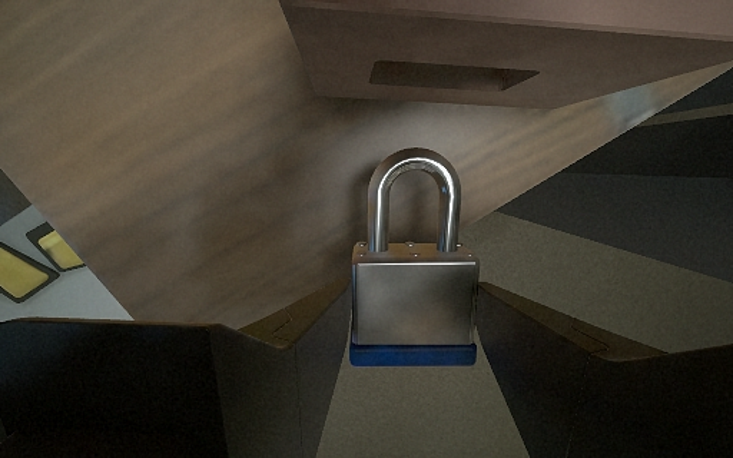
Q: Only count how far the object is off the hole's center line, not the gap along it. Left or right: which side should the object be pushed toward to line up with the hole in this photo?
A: right
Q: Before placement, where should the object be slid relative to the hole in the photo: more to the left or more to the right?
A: It should be slid more to the right.
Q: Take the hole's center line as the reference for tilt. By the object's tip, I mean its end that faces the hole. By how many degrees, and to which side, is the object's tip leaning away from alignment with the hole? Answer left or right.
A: 2 degrees, left
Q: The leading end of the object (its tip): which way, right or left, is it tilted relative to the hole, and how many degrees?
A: Left, 2°
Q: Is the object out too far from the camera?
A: Yes
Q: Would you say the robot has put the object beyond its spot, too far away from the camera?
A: Yes
